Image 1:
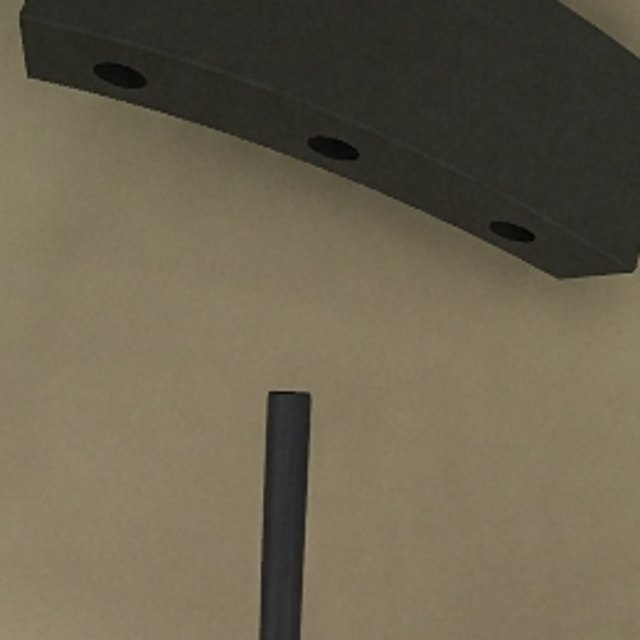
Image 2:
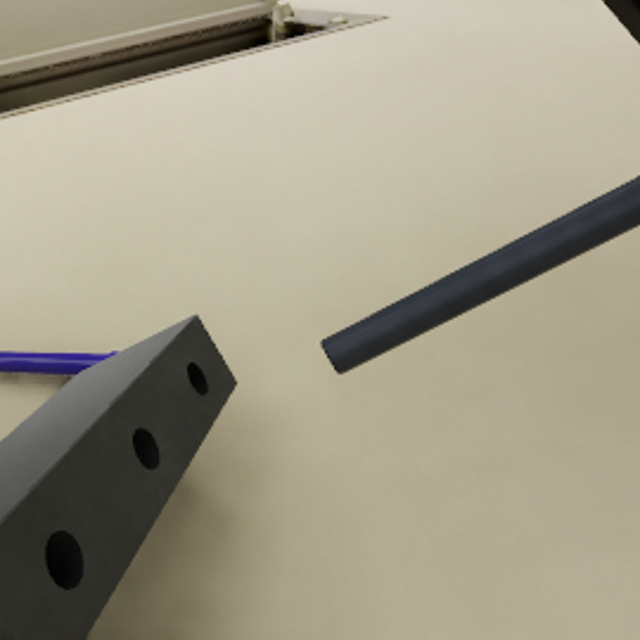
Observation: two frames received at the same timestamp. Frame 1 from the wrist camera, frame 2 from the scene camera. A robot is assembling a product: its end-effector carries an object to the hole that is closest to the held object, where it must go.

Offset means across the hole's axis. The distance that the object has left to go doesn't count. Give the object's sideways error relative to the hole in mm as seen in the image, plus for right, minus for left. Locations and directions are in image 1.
+3.9 mm
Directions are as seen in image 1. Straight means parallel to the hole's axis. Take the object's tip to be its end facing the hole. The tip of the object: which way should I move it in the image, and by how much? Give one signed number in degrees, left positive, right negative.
-14°
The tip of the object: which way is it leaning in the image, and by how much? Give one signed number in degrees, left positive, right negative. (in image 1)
14°
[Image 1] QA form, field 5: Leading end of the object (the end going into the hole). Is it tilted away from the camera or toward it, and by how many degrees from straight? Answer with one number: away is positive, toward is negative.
-4°
